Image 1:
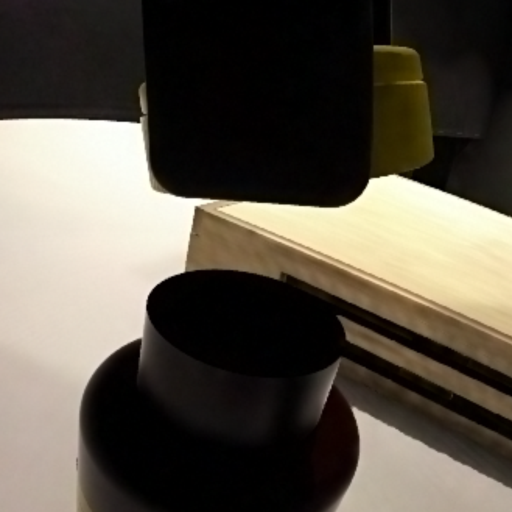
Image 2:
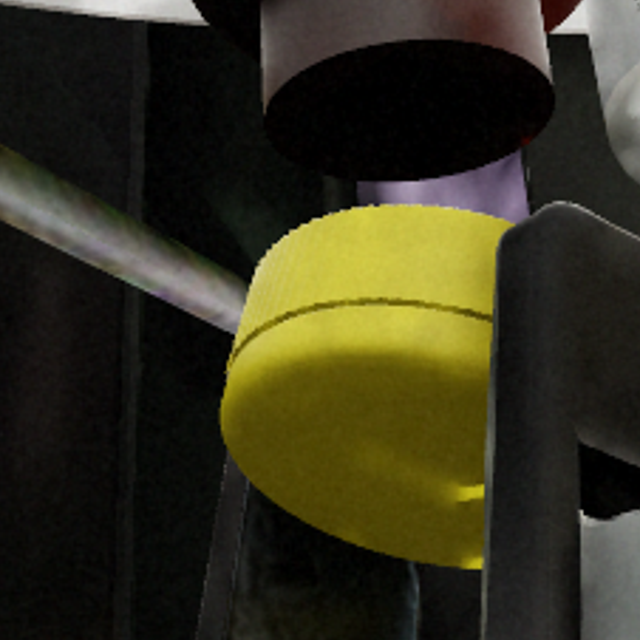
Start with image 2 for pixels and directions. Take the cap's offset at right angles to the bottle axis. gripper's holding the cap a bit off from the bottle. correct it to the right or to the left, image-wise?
to the left

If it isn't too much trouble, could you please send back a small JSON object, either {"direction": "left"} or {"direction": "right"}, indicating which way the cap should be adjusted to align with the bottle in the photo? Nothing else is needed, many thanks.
{"direction": "left"}

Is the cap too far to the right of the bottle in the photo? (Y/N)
Y

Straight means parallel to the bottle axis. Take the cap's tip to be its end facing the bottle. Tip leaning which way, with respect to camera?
Away from the camera.

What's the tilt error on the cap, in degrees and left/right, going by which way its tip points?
14° right

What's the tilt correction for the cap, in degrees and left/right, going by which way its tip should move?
14° left
